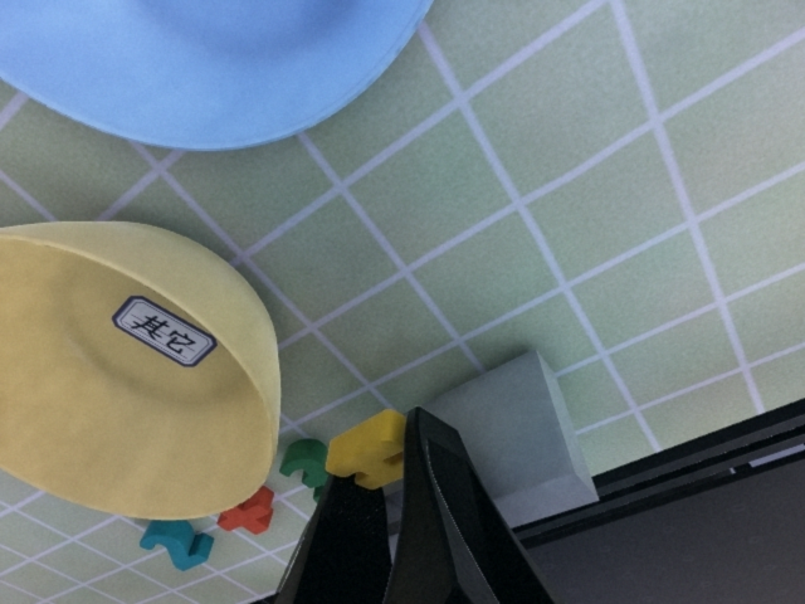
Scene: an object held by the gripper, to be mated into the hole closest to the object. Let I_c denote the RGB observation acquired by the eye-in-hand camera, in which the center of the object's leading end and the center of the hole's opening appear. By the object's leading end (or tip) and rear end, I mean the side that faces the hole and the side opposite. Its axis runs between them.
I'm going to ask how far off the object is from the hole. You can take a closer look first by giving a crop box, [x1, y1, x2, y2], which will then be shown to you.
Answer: [310, 360, 530, 580]
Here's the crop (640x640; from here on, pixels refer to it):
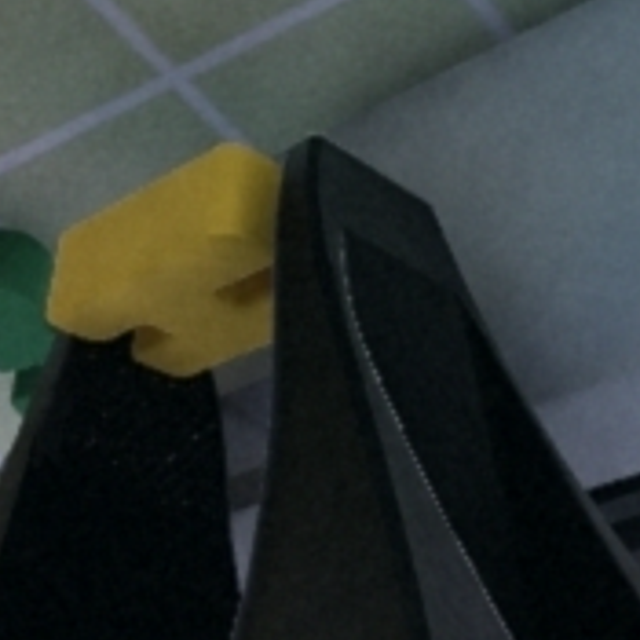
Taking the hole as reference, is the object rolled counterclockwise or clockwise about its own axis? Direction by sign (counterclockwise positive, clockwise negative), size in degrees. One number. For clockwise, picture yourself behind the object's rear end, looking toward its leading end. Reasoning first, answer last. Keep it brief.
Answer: Across its leading end, its midline runs from (272, 345) to (276, 257)
Matched to the hole, that would run from (276, 343) to (273, 258)
So it's rolled about 7° clockwise
Answer: -7
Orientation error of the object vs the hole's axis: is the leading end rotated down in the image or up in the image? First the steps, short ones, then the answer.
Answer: Leading end at (274, 299)
20 mm back along its center line: (147, 240)
If it were straight, that would be at (167, 209)
The difference has a component of 37.4 px down in the image
At about 9.13 px/mm, that's 37.4 / 9.13 = 4.1 mm
Its rear end leans asin(4.1 / 20) = 12° that way, so its leading end points up in the image
Answer: up
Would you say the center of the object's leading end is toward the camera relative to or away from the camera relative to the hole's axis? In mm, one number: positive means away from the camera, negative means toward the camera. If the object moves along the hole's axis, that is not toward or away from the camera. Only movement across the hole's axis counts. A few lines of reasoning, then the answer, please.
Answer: Leading end at (274, 299), hole at (318, 398)
Gap along the axis ≈ 16.1 mm
Pushed straight in, it lands at (352, 365)
Its miss has a component of 9.5 px toward the camera
Scale that way ≈ 5.57 px/mm
Offset = 9.5 / 5.57 = 1.7 mm
Answer: -1.7
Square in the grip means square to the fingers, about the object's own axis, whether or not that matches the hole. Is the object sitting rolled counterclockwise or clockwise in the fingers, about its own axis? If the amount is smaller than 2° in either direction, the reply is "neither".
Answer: clockwise
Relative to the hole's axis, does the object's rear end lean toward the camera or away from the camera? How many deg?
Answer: 0°
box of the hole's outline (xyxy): [208, 310, 436, 484]
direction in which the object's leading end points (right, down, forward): [0.73, 0.51, 0.45]
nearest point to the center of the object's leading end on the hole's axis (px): (239, 334)
